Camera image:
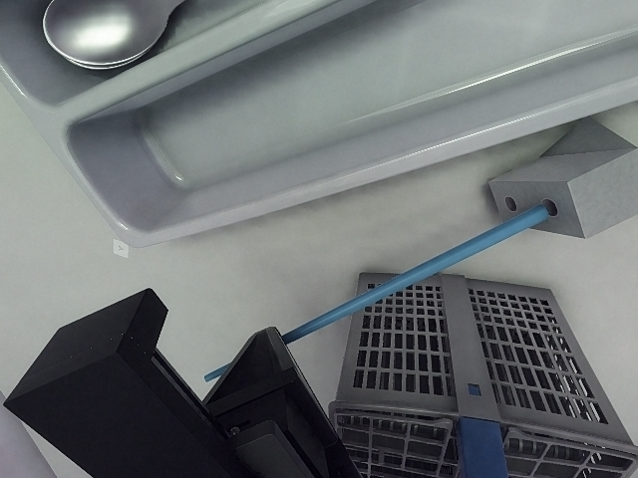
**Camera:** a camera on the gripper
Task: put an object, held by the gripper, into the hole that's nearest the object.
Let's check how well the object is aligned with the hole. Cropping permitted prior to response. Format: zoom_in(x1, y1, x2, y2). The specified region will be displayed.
zoom_in(480, 180, 580, 280)
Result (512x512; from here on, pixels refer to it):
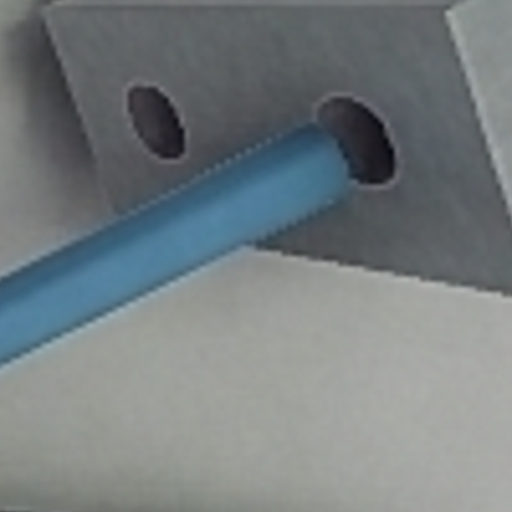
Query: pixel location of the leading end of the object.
[326, 159]
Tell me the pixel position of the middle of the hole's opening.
[356, 141]
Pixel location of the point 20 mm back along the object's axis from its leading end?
[139, 252]
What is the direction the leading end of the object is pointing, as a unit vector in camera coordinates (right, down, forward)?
[0.90, -0.44, 0.03]
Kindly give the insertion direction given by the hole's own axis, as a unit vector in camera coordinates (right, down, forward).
[0.90, -0.43, 0.03]
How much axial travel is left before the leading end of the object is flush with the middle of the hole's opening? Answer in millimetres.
2 mm
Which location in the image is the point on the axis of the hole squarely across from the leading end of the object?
[335, 151]
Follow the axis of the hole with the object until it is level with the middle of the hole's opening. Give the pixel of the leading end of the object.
[346, 149]
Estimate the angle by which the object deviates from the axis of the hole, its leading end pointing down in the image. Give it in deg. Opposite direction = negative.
-0.6
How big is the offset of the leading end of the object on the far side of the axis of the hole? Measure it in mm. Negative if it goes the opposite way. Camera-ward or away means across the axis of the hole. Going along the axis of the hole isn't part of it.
2
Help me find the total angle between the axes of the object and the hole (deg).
0.7
